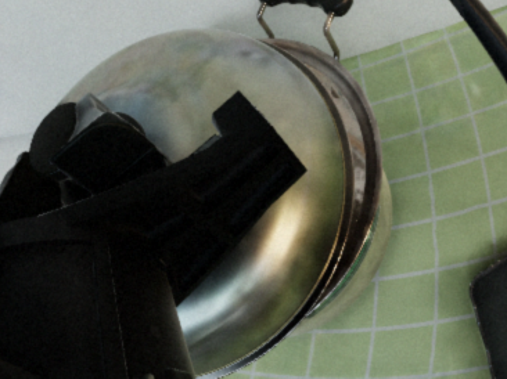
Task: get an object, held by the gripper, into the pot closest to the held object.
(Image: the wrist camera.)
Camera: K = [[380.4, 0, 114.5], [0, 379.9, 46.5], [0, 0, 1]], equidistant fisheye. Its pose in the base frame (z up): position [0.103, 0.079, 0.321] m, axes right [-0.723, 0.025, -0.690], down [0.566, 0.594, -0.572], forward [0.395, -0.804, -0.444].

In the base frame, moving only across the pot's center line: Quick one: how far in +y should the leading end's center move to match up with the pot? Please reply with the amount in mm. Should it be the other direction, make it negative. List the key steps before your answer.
Move down in the image ≈ -23.0 mm, along [0.77, 0.64, 0.00]
Move away from the camera ≈ 7.9 mm, along [0.64, -0.77, 0.00]
y: -23.0 × 0.64 + 7.9 × -0.77 = -20.8 mm
Final answer: -20.8

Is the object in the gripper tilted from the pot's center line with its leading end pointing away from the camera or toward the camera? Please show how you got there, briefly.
If it were straight, the object would be seen about 46° from end-on
It's seen about 39° from end-on
Its tail end leans 46 - 39 = 7° toward the camera, so its leading end points away from the camera
Final answer: Away

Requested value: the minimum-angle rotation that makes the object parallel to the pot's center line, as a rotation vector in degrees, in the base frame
[5, 5, 0]

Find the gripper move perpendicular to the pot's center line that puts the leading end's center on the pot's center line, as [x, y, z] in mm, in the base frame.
[-12.5, -20.9, 0.0]

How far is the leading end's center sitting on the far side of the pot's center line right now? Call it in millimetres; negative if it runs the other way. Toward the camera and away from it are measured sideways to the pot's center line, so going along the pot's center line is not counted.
-7.9

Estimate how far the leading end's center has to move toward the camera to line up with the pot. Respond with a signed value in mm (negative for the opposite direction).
-7.9
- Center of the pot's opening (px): [206, 179]
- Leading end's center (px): [155, 193]
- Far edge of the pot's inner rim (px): [121, 133]
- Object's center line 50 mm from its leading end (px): [96, 160]
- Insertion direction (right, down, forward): [0.69, 0.57, 0.44]
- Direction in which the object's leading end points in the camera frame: [0.63, 0.56, 0.54]
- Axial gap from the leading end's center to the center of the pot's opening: 40.5 mm
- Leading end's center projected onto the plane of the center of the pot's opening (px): [195, 214]
